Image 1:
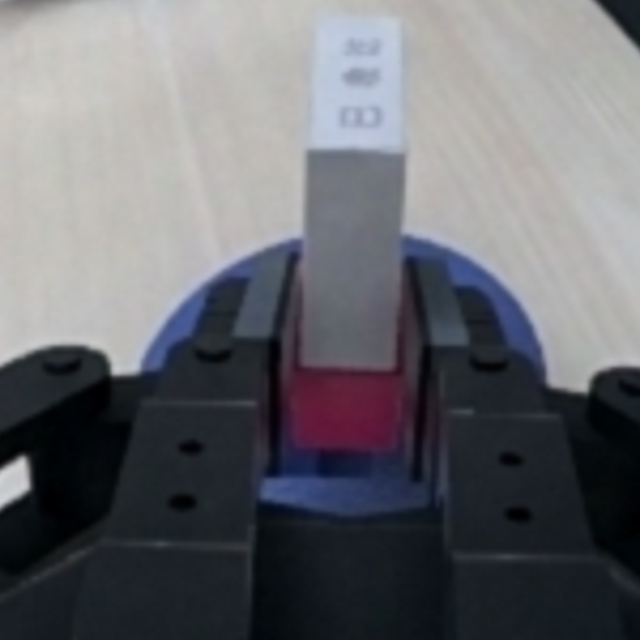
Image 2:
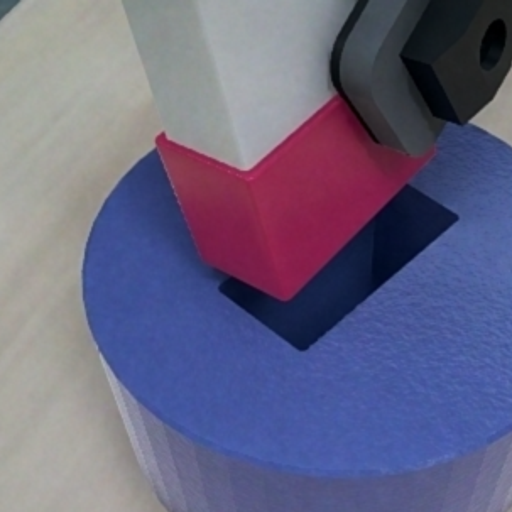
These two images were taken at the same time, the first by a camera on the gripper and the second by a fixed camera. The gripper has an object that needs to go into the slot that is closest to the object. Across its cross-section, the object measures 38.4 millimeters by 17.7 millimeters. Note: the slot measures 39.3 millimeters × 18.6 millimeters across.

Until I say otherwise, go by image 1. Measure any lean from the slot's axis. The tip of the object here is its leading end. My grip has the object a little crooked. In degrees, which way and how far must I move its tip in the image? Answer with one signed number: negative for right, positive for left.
-11°
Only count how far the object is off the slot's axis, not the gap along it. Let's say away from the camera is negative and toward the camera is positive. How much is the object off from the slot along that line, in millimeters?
+1.0 mm
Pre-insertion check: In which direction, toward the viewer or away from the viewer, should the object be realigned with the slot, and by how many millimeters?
Away from the viewer, 1.0 mm
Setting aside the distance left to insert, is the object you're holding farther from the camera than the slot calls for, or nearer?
Nearer
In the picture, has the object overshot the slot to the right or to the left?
It has overshot to the right.
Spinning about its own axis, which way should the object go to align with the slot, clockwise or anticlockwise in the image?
It should go clockwise.
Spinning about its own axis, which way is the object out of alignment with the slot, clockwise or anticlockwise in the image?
It's out anticlockwise.
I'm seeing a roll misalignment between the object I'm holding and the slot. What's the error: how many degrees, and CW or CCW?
4° CCW
